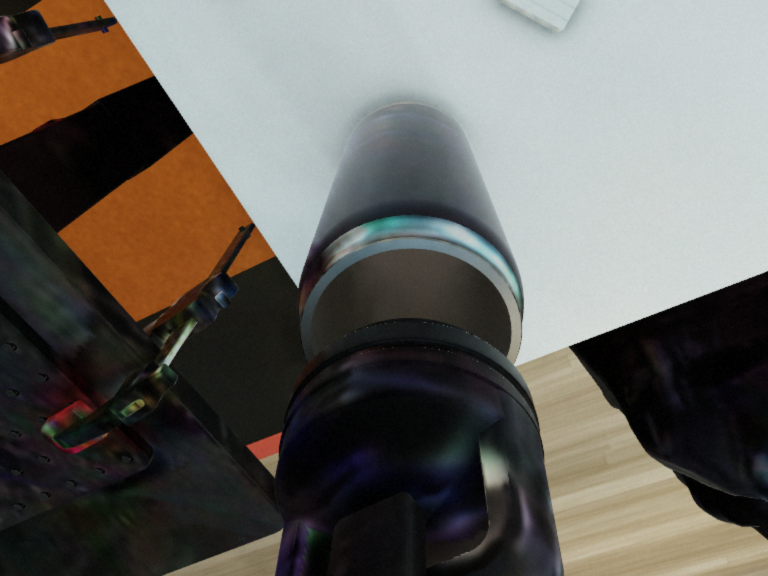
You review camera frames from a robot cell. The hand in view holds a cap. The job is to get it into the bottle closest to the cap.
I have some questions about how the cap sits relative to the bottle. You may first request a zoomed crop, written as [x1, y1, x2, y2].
[210, 216, 570, 576]
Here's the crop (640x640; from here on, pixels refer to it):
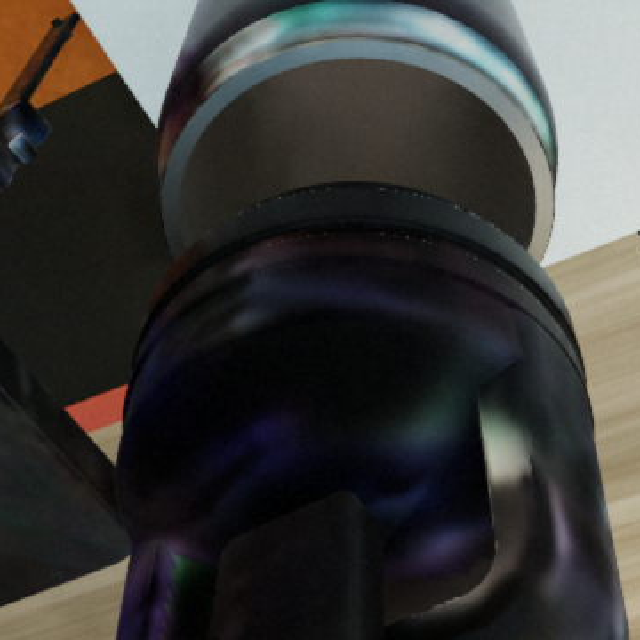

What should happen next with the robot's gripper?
Move the cap 12.9 mm toward the viewer. Then push it straight in.

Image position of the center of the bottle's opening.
[355, 219]

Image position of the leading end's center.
[356, 343]

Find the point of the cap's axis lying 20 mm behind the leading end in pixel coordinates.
[355, 422]

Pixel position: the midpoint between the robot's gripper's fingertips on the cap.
[357, 594]

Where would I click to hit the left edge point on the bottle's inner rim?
[177, 221]

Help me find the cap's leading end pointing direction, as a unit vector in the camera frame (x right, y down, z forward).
[0.05, -0.47, 0.88]

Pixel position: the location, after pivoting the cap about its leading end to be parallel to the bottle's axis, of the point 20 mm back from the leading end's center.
[357, 424]

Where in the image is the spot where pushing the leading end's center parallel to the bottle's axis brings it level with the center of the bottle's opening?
[355, 271]
